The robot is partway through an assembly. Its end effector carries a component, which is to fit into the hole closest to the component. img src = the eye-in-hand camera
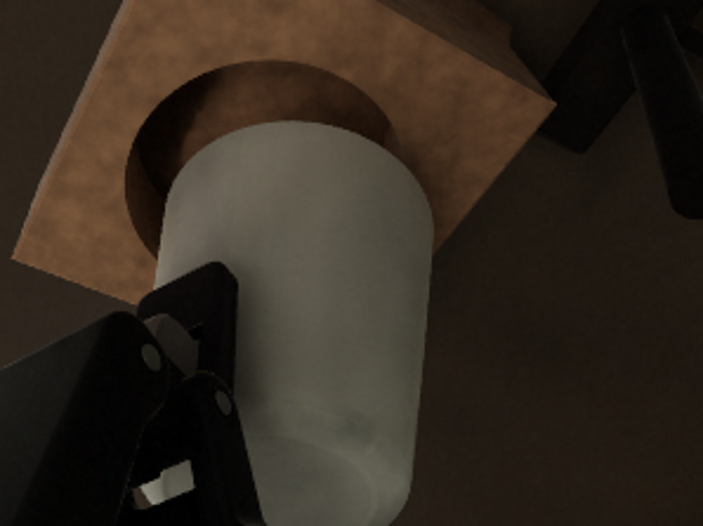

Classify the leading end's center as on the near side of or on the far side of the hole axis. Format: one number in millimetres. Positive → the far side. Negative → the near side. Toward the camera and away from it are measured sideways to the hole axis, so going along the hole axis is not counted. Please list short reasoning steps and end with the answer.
Leading end at [297, 234], hole at [266, 193]
Gap along the axis ≈ 7.1 mm
Pushed straight in, it lands at [295, 220]
Its miss has a component of 30.8 px to the far side
Scale that way ≈ 2.9 px/mm
Offset = 30.8 / 2.9 = 10.6 mm
Final answer: 10.6
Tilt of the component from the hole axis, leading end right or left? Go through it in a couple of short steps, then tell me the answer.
Leading end at [297, 234]
50 mm back along its center line: [282, 372]
If it were straight, that would be at [314, 358]
The difference has a component of 33.4 px left
At about 4.28 px/mm, that's 33.4 / 4.28 = 7.8 mm
Its rear end leans asin(7.8 / 50) = 9° that way, so its leading end points right
Final answer: right
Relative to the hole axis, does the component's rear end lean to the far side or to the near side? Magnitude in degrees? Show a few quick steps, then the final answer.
Leading end at [297, 234]
50 mm back along its center line: [282, 372]
If it were straight, that would be at [314, 358]
The difference has a component of 12.4 px to the far side
At about 3.07 px/mm, that's 12.4 / 3.07 = 4.0 mm
Its rear end leans asin(4.0 / 50) = 5° that way, so its leading end points to the near side
Final answer: far side, 5°
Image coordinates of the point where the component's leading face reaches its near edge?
[284, 120]
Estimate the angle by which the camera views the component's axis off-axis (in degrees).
41°
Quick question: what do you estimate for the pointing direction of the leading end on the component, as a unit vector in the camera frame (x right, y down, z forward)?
[0.09, -0.65, 0.76]
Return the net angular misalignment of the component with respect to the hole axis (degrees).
10°
